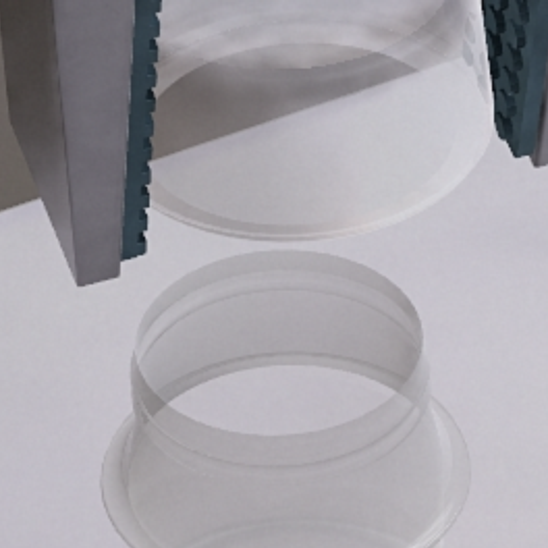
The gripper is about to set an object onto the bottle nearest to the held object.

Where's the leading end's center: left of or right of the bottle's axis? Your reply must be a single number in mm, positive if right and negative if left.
+3.3
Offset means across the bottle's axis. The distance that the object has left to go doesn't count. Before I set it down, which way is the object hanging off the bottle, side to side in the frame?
Right
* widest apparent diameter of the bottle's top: 300 px
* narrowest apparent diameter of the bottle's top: 193 px
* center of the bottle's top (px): [279, 361]
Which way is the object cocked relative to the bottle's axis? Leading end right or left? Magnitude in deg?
right, 0.6 degrees
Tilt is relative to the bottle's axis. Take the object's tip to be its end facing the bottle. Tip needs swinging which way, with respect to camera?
Away from the camera.
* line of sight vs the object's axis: 54.9 degrees
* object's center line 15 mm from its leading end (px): [290, 16]
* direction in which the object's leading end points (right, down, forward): [0.02, 0.79, 0.62]
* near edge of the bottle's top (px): [284, 461]
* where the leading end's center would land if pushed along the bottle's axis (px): [310, 382]
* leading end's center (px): [298, 132]
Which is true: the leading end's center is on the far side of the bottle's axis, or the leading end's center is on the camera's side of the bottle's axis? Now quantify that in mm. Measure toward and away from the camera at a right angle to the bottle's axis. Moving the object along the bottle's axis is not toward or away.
camera's side, 3.7 mm
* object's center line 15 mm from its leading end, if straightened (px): [292, 20]
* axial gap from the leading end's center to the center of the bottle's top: 35.3 mm
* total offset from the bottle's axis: 4.9 mm
